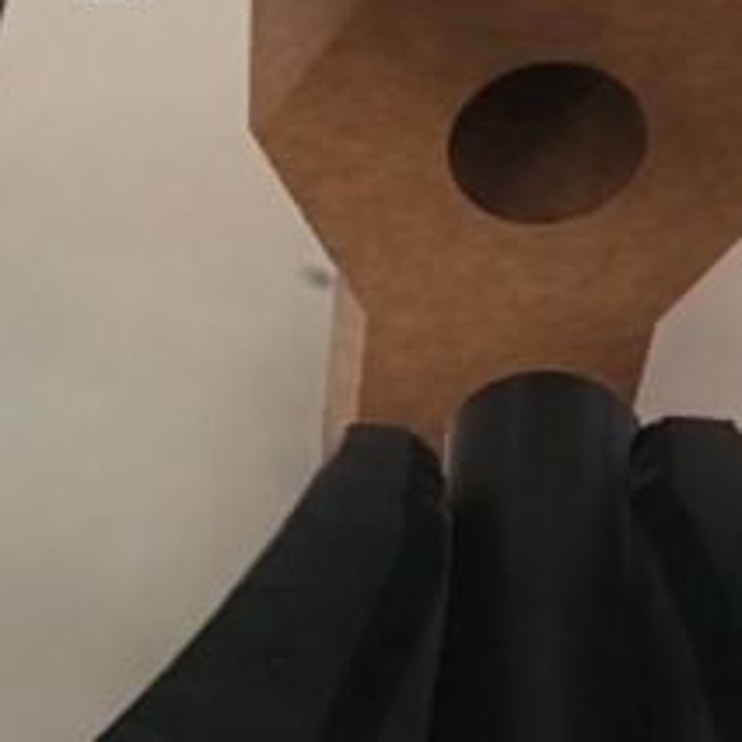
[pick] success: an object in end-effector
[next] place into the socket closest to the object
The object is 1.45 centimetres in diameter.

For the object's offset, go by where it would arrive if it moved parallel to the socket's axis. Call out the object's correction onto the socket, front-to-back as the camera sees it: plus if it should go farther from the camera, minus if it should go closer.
-7.8 mm
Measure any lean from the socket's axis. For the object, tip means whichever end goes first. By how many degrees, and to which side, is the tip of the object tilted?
9° to the right
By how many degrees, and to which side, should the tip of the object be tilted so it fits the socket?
9° to the left
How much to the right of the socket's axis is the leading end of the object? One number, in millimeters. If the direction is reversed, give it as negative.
-4.7
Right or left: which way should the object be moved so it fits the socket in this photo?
right
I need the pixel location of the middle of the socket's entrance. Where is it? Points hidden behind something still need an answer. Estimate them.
[548, 145]
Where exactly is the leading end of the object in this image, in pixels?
[545, 440]
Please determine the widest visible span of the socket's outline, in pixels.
203
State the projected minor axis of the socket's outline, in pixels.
160
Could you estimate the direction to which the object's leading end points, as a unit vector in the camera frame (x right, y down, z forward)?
[0.01, -0.53, 0.85]
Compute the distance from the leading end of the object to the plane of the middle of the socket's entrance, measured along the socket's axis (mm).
23.9
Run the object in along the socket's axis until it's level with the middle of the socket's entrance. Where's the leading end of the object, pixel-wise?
[506, 228]
